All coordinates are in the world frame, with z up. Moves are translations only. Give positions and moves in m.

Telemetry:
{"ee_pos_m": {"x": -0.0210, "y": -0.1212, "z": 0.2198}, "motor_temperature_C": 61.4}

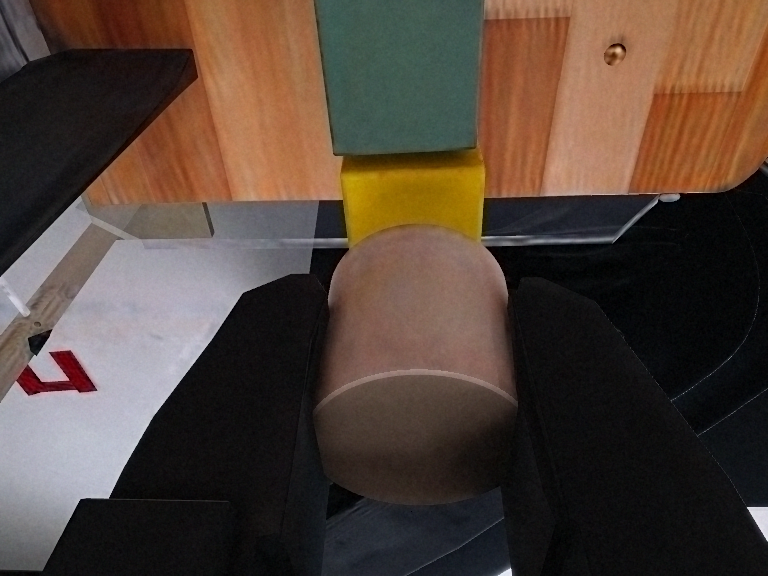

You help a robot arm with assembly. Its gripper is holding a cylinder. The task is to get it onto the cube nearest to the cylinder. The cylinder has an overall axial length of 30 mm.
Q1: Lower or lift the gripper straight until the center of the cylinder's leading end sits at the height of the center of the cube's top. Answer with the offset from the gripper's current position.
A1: {"x": 0.0000, "y": 0.0000, "z": -0.0293}

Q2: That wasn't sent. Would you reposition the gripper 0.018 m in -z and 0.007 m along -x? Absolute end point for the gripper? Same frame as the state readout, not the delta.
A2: {"x": -0.0280, "y": -0.1212, "z": 0.2018}
